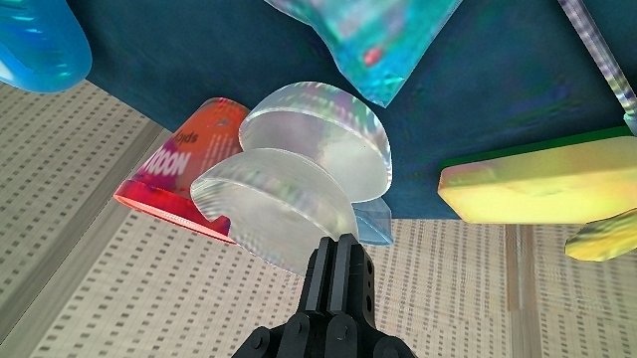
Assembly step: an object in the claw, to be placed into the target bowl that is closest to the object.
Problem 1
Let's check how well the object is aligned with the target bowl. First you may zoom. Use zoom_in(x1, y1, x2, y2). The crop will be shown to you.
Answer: zoom_in(190, 0, 480, 290)
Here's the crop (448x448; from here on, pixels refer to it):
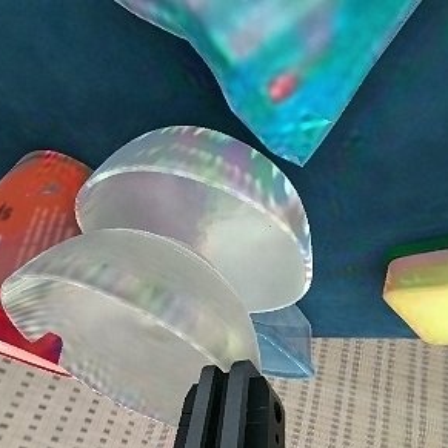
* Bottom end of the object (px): [177, 276]
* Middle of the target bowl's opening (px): [188, 257]
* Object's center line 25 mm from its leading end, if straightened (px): [160, 320]
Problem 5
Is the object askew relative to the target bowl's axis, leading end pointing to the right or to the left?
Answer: Right
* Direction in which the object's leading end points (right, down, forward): [0.40, -0.71, 0.58]
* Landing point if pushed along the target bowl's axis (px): [181, 265]
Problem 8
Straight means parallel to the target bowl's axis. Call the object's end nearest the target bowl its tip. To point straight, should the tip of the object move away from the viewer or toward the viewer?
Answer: toward
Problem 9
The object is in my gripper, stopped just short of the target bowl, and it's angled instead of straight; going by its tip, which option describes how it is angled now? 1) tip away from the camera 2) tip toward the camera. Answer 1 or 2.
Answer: 1
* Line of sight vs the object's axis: 56 degrees
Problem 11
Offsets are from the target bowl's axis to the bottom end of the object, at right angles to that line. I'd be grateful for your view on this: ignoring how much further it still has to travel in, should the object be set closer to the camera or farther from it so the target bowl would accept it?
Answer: closer
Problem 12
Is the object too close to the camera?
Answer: No.
